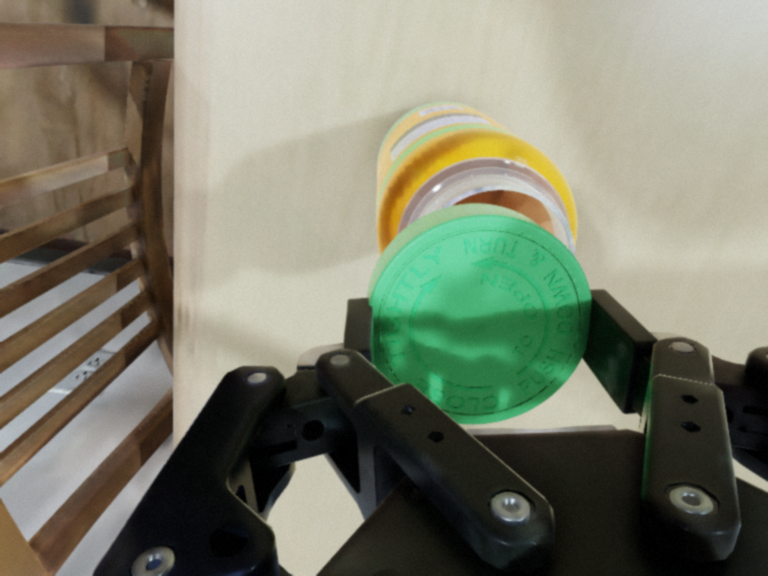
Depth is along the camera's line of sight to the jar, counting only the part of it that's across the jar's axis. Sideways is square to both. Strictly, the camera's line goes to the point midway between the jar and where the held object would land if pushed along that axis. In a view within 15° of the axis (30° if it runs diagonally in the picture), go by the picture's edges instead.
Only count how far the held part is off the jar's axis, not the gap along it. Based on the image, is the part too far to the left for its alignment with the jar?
Yes

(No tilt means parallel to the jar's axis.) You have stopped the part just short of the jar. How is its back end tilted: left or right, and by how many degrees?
Right, 3.8°

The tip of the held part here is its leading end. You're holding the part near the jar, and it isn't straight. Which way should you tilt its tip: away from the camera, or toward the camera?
toward

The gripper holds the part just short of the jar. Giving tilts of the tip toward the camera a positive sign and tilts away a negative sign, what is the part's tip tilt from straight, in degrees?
-5.5°
